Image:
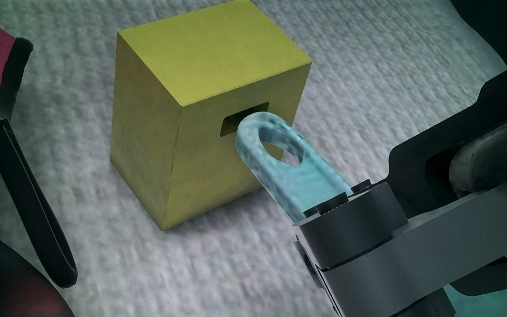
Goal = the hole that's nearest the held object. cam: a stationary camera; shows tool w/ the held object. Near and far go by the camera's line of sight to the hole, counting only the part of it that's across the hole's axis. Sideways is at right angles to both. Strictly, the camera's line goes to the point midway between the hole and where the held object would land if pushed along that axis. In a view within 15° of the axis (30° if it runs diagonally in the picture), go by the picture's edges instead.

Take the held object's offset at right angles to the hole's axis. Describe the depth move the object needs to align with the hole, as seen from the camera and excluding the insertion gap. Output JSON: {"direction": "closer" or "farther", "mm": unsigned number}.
{"direction": "farther", "mm": 7.3}
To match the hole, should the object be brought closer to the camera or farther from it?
Farther
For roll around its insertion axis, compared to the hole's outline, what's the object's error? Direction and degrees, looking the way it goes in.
Counterclockwise 3°
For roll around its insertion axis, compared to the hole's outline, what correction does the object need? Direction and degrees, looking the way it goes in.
Clockwise 3°
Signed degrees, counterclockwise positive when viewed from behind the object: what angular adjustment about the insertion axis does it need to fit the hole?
-3
